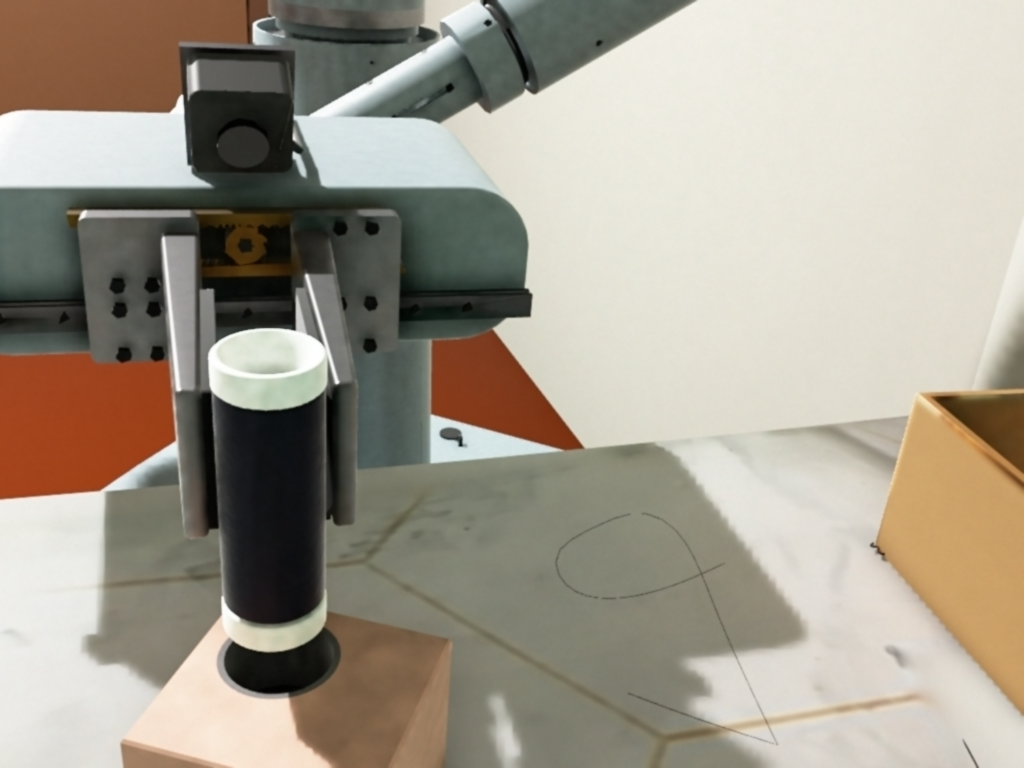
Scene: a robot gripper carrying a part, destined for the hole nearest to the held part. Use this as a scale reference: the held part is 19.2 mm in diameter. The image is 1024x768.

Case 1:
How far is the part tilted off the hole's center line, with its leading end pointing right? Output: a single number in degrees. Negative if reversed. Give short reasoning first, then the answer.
Leading end at (275, 618)
50 mm back along its center line: (269, 388)
If it were straight, that would be at (267, 385)
The difference has a component of 2.0 px right
At about 6.03 px/mm, that's 2.0 / 6.03 = 0.3 mm
Its upper end leans asin(0.3 / 50) = 0° that way
Answer: 0
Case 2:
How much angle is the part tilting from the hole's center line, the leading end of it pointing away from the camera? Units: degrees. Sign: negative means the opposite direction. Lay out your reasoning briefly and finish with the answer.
If it were straight, the part would be seen about 51° from end-on
It's seen about 50° from end-on
Its upper end leans 51 - 50 = 1° towards the camera, so its leading end points away from the camera
Answer: 1
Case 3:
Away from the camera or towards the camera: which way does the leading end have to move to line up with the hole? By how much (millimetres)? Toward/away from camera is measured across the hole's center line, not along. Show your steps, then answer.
Leading end at (275, 618), hole at (279, 656)
Gap along the axis ≈ 7.5 mm
Pushed straight in, it lands at (276, 649)
Its miss has a component of 7.1 px away from the camera
Scale that way ≈ 3.45 px/mm
Offset = 7.1 / 3.45 = 2.1 mm
Answer: 2.1 mm towards
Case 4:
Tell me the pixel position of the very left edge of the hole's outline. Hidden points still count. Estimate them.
(223, 661)
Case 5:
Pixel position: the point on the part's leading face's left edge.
(223, 622)
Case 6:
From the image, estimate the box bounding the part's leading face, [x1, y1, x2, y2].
[223, 586, 325, 653]
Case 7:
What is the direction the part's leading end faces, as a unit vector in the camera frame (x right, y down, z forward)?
[-0.08, 0.88, 0.46]
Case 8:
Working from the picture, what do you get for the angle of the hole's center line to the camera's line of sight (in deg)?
49
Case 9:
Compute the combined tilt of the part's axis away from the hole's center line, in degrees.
1
